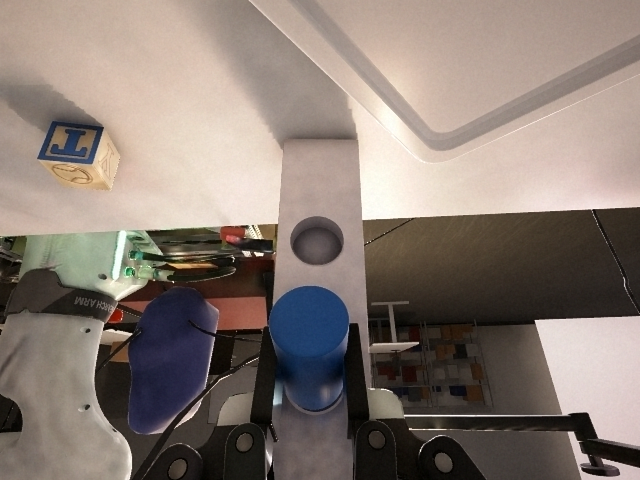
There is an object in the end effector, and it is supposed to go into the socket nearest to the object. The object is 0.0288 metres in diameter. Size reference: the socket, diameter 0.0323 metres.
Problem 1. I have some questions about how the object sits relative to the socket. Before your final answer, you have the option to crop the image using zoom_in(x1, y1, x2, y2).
zoom_in(190, 250, 420, 480)
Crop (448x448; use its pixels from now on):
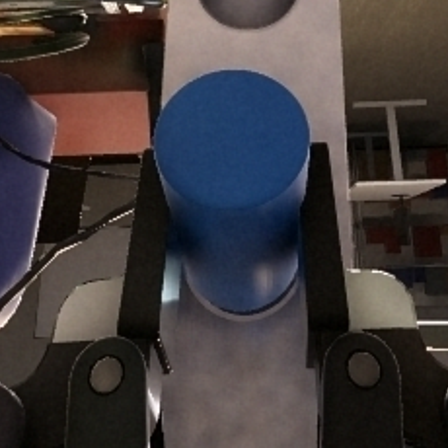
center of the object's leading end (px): (241, 249)
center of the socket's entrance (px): (243, 250)
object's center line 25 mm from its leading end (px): (238, 207)
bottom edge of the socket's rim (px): (243, 321)
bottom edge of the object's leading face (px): (240, 312)
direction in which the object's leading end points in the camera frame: [0.02, 0.69, 0.72]
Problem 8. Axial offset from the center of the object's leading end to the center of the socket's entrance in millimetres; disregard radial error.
Hard to tell from nearly end-on: about 1 to 19 mm. A side view would help.
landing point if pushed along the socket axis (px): (242, 249)
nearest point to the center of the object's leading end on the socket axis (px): (243, 250)
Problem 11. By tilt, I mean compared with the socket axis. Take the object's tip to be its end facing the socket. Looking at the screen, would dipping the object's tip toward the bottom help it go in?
No
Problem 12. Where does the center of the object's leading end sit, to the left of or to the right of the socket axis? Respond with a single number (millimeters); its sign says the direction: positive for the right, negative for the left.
-0.5
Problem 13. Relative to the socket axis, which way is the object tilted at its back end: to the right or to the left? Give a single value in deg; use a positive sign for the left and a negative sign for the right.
1
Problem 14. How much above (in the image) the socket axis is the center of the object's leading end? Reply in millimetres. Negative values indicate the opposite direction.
0.2
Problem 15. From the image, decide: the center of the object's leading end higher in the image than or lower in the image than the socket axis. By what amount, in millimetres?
higher, 0.2 mm
